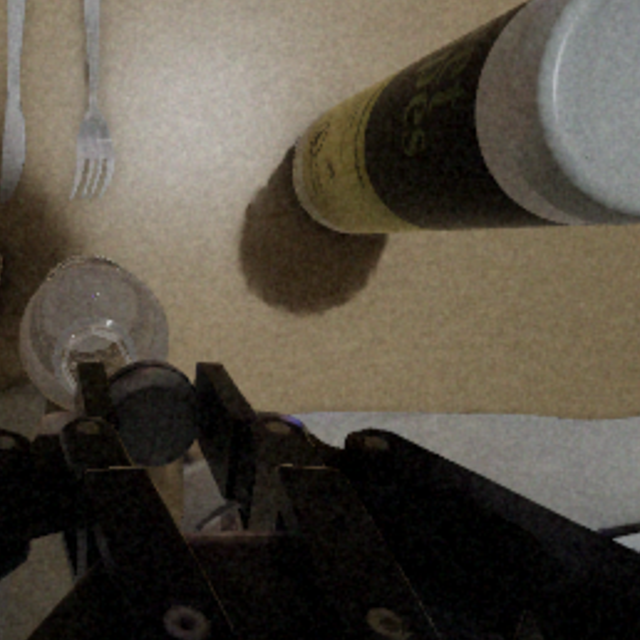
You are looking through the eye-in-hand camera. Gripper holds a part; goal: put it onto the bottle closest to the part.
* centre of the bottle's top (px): (95, 364)
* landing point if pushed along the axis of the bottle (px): (134, 377)
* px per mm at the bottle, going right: 2.8
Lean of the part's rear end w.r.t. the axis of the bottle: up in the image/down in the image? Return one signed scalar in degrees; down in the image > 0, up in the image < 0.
10
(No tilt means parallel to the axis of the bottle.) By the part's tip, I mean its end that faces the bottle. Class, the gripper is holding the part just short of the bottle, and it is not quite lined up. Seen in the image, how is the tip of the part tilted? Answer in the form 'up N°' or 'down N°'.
up 10°
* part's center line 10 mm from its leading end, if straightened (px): (151, 418)
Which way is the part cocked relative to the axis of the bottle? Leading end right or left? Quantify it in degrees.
3° left
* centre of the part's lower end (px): (147, 408)
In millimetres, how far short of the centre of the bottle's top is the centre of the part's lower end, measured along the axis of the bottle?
Hard to tell when looking along the axis: roughly 27 to 49 mm. A side view would settle it.
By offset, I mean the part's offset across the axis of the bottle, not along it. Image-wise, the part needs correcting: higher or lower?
Higher
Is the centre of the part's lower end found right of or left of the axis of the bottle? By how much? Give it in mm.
13.8 mm right
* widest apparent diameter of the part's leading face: 102 px
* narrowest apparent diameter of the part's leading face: 92 px
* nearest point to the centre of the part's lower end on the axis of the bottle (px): (99, 392)
